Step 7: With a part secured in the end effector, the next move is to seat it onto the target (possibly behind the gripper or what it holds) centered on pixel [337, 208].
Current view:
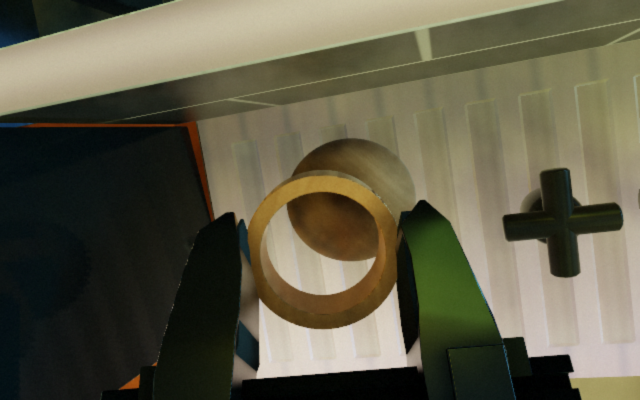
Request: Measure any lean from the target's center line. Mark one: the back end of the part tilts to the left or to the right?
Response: right

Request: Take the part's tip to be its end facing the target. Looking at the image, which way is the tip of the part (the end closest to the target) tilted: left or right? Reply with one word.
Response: left

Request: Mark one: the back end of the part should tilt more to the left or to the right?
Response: left

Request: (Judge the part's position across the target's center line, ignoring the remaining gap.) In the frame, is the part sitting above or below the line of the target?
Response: Below

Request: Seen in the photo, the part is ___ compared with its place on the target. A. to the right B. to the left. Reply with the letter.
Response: B

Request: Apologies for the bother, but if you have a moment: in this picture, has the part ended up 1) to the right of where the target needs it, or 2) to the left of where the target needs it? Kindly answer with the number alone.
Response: 2
